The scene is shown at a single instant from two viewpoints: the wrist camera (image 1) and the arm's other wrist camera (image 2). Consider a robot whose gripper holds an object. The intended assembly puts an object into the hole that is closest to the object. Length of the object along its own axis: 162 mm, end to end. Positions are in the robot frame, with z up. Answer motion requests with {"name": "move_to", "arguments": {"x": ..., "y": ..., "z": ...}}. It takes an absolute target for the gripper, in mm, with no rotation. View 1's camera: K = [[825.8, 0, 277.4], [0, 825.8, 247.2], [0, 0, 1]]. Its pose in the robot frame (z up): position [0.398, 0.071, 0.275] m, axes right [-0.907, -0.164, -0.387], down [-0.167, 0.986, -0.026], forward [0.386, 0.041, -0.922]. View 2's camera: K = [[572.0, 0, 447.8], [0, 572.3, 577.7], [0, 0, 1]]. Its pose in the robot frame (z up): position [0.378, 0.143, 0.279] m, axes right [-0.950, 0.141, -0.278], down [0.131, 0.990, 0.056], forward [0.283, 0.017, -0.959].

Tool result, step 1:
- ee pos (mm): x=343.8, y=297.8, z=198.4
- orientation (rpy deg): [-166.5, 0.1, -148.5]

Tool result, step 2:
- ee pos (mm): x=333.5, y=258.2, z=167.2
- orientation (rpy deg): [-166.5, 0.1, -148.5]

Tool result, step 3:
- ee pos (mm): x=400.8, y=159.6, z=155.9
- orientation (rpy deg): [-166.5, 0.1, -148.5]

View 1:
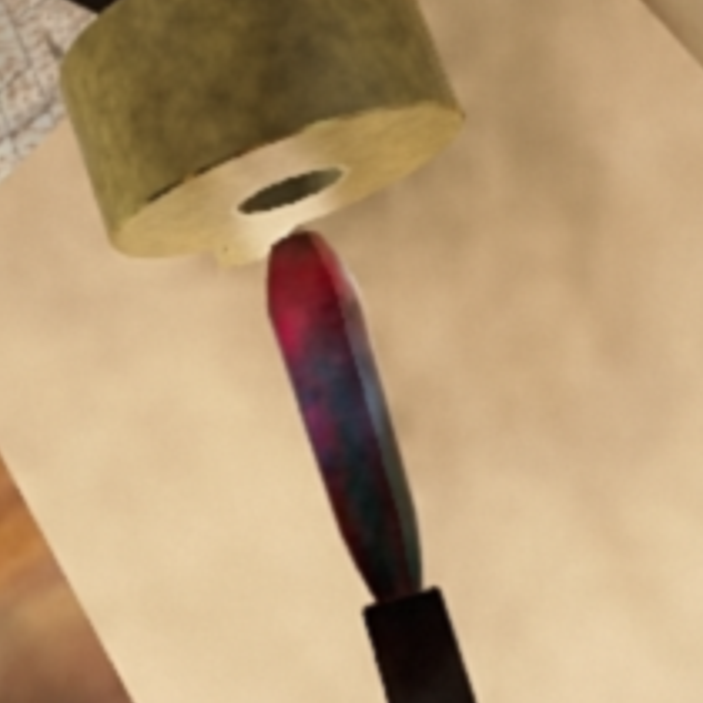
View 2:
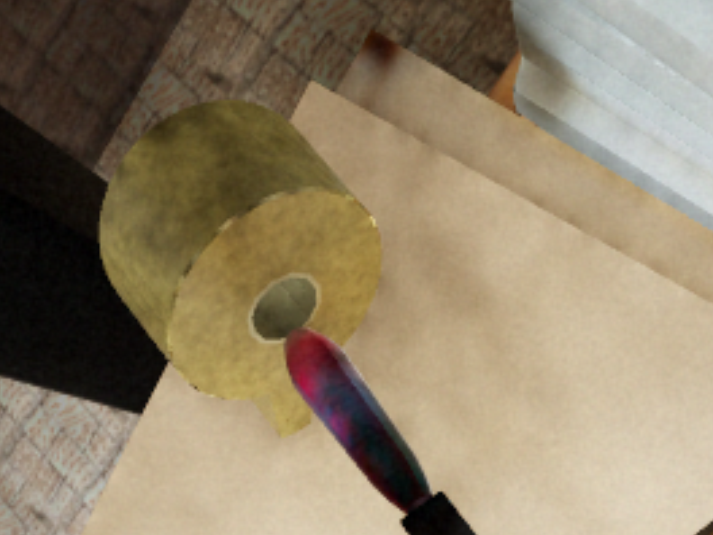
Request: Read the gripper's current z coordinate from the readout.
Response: 155.9 mm
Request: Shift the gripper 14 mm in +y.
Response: {"name": "move_to", "arguments": {"x": 400.8, "y": 173.6, "z": 155.9}}
